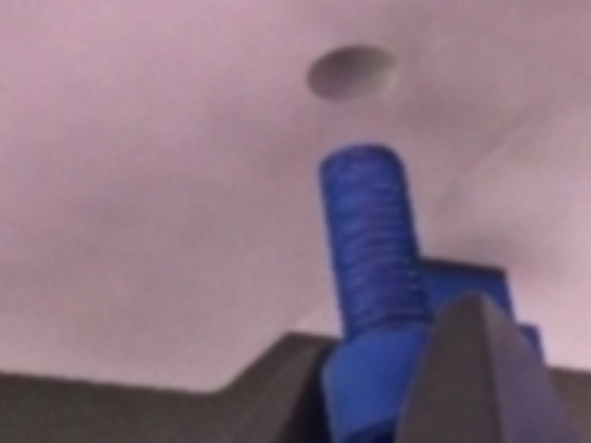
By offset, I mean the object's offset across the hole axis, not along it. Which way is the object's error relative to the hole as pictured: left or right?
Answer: Left
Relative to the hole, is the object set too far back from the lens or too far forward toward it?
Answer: Too far back from the lens, 2 mm.
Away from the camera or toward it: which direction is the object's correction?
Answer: Toward the camera.
